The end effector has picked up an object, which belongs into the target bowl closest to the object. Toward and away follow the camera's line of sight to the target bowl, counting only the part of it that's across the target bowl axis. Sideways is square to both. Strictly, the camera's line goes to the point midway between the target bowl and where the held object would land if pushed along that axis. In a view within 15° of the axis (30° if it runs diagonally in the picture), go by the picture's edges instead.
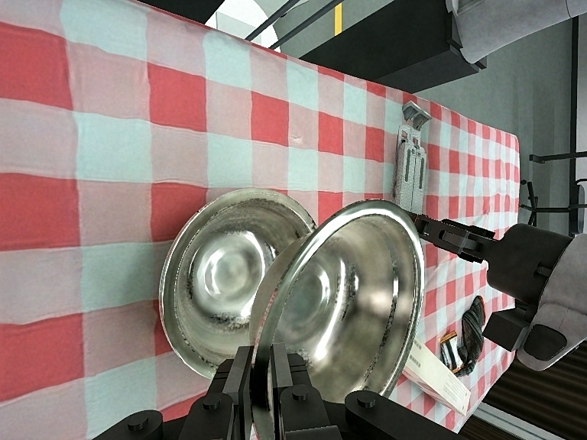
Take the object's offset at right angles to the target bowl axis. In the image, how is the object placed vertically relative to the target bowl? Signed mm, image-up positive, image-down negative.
-1.2 mm
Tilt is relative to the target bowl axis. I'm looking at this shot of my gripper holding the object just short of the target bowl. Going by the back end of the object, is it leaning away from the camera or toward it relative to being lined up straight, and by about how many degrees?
Away from the camera, 4.6°
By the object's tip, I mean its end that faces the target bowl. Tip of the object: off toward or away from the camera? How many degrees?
Toward, 4.6°
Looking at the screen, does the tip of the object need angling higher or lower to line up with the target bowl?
Lower
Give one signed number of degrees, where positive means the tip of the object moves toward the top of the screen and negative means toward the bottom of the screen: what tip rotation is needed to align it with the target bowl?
-6.1
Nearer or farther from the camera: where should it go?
nearer
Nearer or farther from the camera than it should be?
farther
